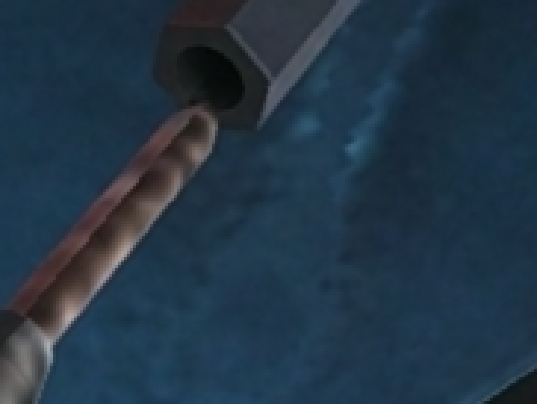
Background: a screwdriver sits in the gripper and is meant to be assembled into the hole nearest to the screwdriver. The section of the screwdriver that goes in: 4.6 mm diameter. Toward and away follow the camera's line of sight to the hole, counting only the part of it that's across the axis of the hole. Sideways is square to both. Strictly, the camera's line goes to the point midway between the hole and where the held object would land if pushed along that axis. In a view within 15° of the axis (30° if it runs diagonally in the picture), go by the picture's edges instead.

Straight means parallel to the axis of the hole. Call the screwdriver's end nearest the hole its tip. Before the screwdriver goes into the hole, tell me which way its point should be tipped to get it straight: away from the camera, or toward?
Toward

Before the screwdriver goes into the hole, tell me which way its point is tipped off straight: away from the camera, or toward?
Away
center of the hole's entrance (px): (209, 78)
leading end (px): (208, 112)
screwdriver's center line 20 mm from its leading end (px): (102, 238)
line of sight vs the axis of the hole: 45.7°
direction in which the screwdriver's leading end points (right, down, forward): [0.39, -0.57, 0.73]
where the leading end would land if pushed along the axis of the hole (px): (227, 89)
